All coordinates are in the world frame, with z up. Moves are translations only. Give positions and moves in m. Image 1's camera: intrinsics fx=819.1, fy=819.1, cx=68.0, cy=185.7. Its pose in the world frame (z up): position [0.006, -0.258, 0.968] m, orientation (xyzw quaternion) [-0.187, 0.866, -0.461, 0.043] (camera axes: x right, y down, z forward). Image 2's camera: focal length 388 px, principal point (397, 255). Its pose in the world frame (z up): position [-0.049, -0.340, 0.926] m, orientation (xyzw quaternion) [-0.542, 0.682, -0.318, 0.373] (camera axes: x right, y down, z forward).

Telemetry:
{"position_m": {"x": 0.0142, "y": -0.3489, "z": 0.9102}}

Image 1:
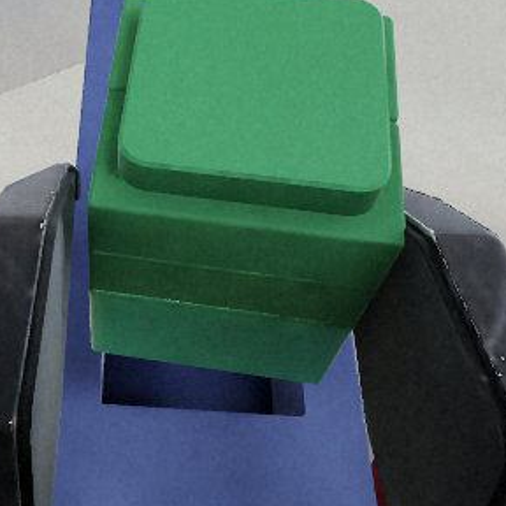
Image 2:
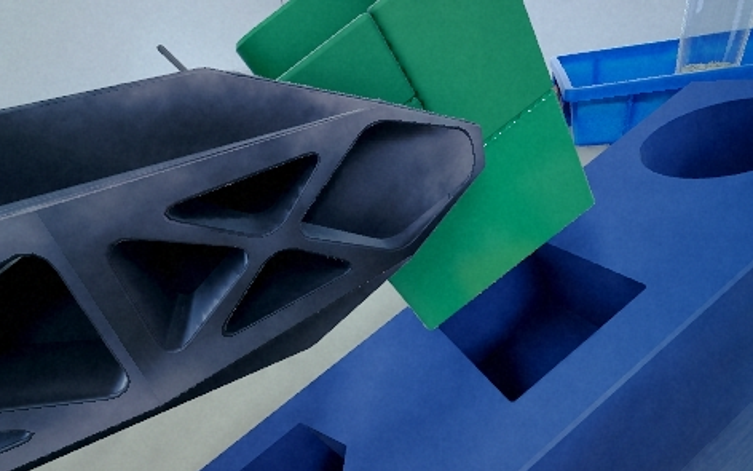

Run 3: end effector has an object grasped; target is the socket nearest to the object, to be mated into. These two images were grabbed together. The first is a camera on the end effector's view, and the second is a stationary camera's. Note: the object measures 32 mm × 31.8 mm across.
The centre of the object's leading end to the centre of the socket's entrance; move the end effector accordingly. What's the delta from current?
{"x": 0.0006, "y": -0.0108, "z": -0.0202}
